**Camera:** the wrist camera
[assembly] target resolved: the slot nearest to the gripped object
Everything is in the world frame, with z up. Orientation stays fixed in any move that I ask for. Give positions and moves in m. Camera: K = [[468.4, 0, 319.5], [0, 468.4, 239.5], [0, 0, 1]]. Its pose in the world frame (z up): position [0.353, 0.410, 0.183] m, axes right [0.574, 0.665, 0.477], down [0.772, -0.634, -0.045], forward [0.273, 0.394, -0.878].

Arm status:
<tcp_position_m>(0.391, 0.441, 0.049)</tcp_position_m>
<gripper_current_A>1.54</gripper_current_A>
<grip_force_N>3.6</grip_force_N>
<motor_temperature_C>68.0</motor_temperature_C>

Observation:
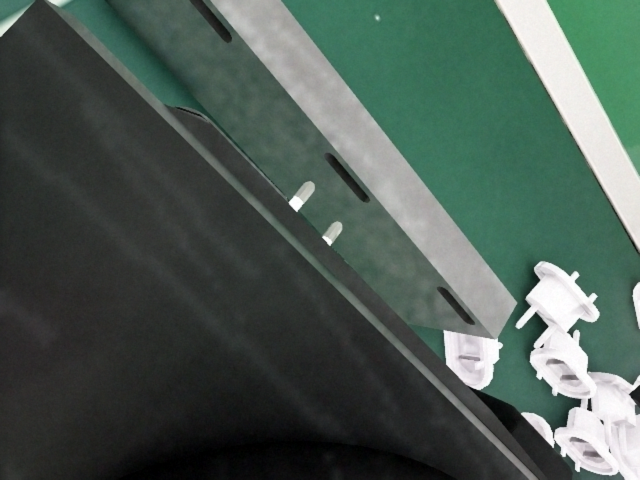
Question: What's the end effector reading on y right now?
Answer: 0.441 m
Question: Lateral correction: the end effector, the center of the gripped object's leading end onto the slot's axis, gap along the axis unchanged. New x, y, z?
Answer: (0.393, 0.441, 0.042)
